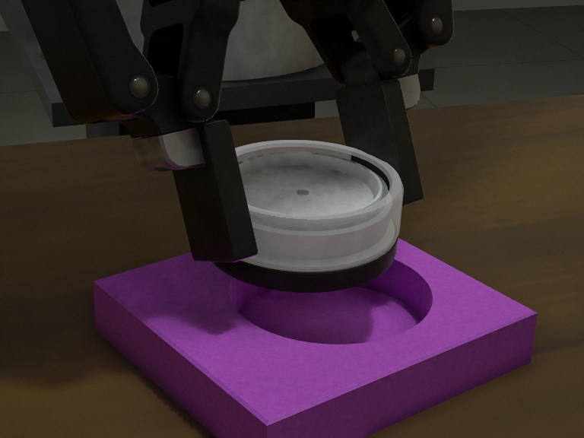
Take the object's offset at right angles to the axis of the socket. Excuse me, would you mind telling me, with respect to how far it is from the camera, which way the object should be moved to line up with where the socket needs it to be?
Nearer the camera

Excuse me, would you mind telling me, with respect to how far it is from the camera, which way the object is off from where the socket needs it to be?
Too far from the camera

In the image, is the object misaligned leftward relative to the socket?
Yes

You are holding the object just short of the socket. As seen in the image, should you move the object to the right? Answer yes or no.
Yes

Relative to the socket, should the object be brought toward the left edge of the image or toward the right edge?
It should be brought toward the right edge.
